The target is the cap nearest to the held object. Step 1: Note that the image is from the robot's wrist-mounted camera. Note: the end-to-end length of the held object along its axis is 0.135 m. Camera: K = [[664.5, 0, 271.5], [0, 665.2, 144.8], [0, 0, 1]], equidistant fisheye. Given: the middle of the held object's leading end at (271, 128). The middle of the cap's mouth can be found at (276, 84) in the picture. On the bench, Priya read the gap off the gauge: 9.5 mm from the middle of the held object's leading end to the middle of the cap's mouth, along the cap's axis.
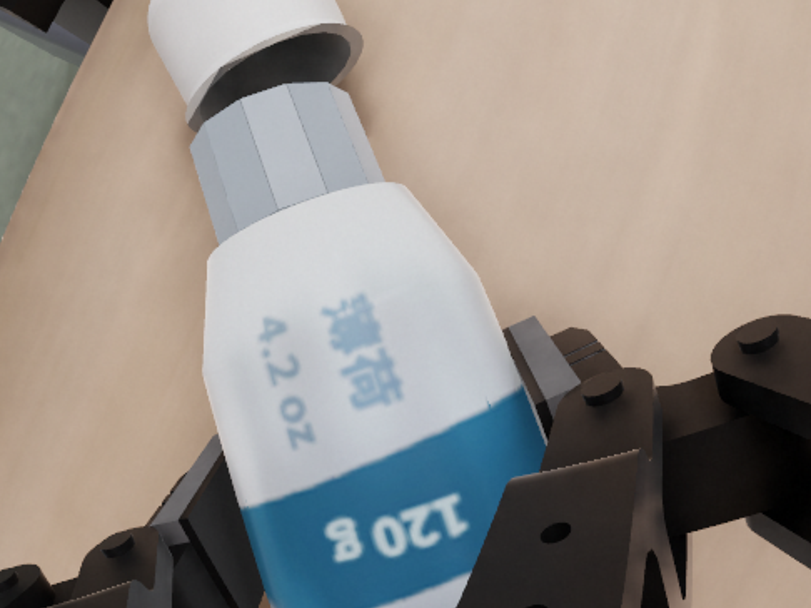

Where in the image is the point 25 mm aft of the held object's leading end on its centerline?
(313, 246)

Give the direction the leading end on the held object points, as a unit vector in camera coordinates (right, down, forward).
[-0.31, -0.86, 0.41]

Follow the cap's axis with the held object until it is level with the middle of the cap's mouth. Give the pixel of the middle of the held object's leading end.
(251, 88)

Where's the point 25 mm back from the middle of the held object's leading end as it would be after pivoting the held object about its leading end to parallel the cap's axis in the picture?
(327, 243)

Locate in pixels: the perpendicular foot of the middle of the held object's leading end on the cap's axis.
(296, 123)

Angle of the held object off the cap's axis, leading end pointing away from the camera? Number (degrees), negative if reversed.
5

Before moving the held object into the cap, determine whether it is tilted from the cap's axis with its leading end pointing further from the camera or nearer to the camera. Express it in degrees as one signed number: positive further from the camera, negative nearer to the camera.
5

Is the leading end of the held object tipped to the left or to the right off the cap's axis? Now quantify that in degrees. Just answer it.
6° right

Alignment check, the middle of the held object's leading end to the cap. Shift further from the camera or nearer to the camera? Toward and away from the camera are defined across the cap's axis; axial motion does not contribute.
Further

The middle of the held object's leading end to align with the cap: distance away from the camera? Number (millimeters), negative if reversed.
3.8

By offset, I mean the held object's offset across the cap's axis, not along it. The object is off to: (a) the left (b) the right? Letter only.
a

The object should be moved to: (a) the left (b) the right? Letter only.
b
